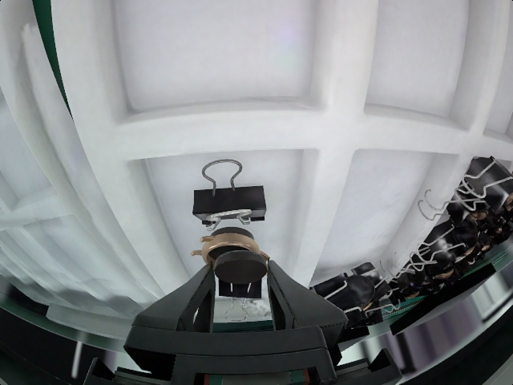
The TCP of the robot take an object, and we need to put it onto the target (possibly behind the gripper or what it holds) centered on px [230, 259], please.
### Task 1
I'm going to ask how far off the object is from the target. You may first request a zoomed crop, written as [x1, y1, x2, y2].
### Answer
[180, 190, 300, 310]
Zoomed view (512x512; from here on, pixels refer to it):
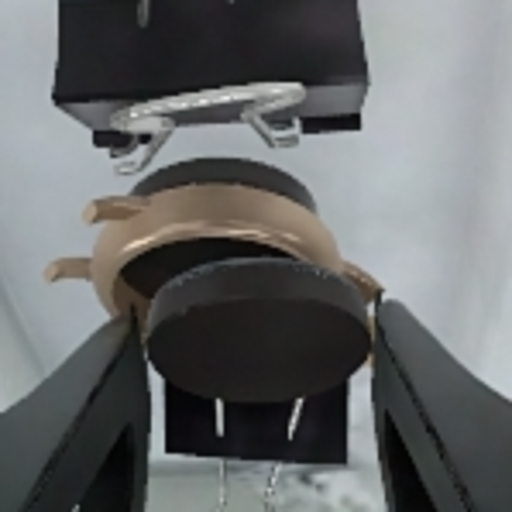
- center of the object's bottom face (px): (257, 316)
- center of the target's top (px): (215, 298)
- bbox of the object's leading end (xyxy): [150, 256, 365, 366]
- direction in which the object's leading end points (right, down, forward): [-0.07, -0.65, 0.76]
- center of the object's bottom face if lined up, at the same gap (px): (216, 334)
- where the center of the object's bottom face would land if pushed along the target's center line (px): (256, 280)
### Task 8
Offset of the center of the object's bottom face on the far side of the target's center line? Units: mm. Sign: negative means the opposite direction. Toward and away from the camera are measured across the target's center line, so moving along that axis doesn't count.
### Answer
-5
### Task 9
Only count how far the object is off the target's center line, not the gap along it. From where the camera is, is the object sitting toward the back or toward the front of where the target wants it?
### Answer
front
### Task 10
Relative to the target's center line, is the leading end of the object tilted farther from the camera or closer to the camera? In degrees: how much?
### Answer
1° closer
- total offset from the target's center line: 8 mm
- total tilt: 1°
